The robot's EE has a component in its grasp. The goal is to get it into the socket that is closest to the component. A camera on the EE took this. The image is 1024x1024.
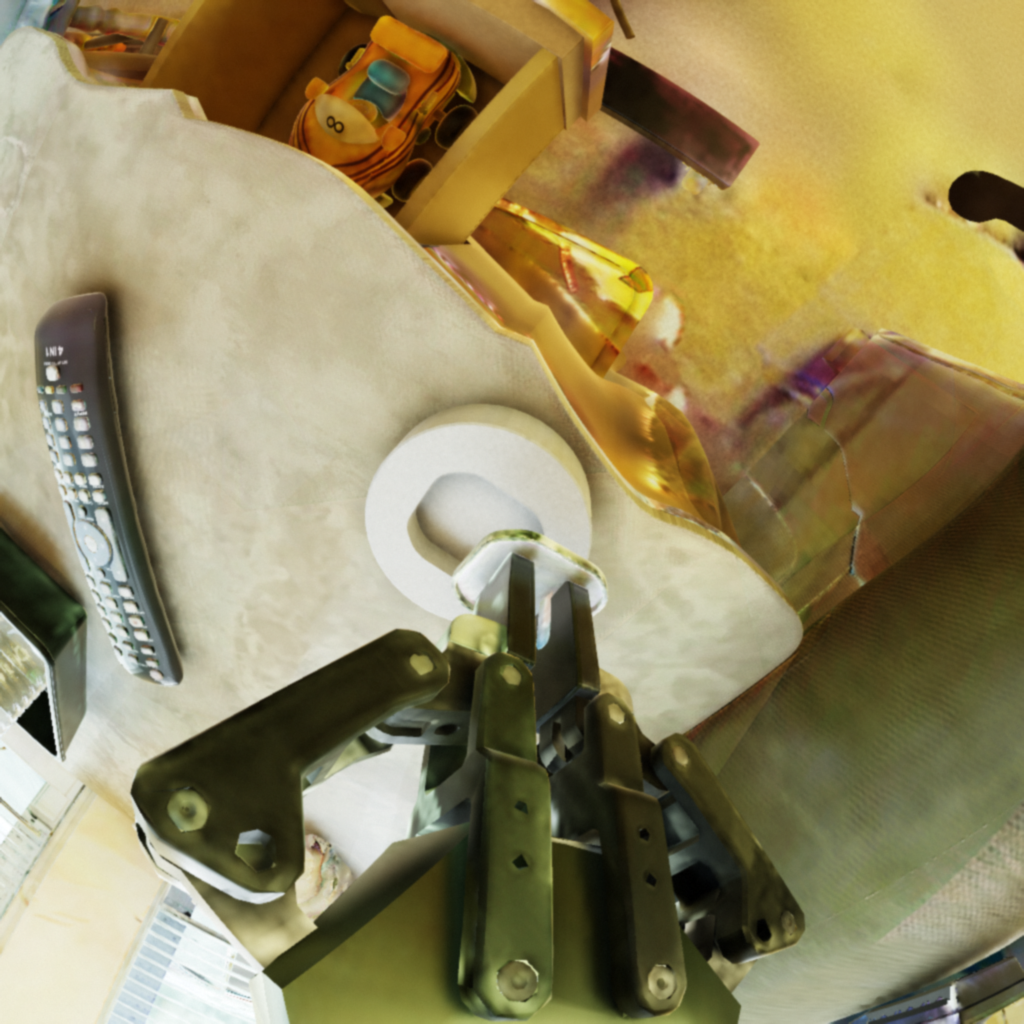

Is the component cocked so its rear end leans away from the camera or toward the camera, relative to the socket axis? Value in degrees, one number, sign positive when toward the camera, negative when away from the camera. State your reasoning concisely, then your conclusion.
If it were straight, the component would be seen about 34° from end-on
It's seen about 47° from end-on
Its rear end leans 47 - 34 = 13° away from the camera, so its leading end points toward the camera
So: -13
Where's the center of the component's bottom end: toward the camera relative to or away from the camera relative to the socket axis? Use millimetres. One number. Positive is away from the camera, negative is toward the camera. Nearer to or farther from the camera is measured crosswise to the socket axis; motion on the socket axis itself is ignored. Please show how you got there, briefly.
Leading end at (530, 584), socket at (474, 535)
Gap along the axis ≈ 28.5 mm
Pushed straight in, it lands at (537, 535)
Its miss has a component of 14.5 px toward the camera
Scale that way ≈ 2.63 px/mm
Offset = 14.5 / 2.63 = 5.5 mm
So: -5.5
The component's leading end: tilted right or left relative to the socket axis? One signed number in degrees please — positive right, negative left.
-3
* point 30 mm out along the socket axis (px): (456, 585)
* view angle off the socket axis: 31°
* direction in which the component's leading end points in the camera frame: [0.10, -0.63, 0.77]
